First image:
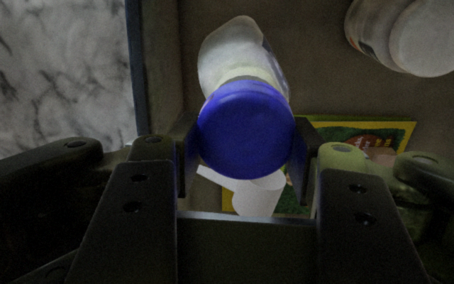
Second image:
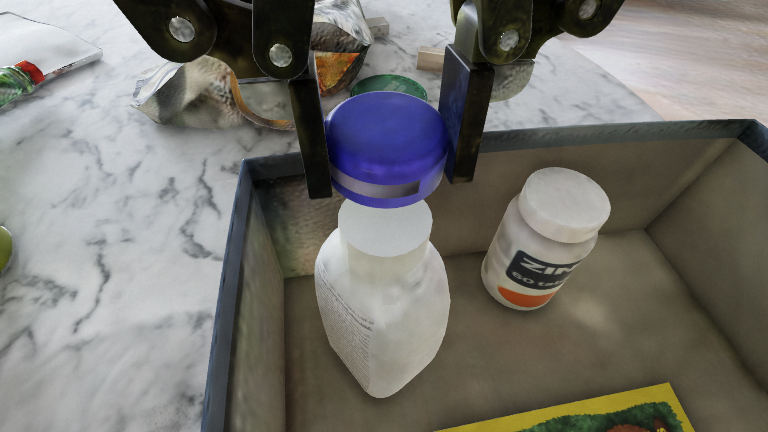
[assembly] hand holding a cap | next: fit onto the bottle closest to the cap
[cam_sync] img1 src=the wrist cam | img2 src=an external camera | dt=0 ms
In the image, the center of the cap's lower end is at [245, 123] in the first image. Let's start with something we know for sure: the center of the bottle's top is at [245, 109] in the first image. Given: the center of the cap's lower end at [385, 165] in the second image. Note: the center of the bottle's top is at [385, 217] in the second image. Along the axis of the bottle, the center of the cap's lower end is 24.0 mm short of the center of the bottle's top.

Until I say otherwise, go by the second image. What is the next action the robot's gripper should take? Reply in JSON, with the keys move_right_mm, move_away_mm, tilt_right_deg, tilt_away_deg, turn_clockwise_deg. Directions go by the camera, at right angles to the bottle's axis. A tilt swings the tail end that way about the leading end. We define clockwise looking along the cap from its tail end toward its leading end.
{"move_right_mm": 1.1, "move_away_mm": -3.5, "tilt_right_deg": 0, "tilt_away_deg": 1, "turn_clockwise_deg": 0}
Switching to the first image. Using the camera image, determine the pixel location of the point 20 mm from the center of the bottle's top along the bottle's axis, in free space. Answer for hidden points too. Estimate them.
[245, 126]
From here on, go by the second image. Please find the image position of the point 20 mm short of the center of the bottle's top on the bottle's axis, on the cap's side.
[387, 181]
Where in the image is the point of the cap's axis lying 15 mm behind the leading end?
[386, 130]
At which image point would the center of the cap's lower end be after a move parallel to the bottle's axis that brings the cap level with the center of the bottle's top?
[382, 210]
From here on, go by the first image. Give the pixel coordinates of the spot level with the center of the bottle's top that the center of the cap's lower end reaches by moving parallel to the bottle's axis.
[245, 102]
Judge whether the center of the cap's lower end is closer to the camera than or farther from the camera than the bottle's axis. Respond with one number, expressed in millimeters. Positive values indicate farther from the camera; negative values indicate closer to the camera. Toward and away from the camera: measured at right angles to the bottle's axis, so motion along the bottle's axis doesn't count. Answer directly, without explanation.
-3.7
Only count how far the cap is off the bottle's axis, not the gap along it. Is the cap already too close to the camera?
Yes
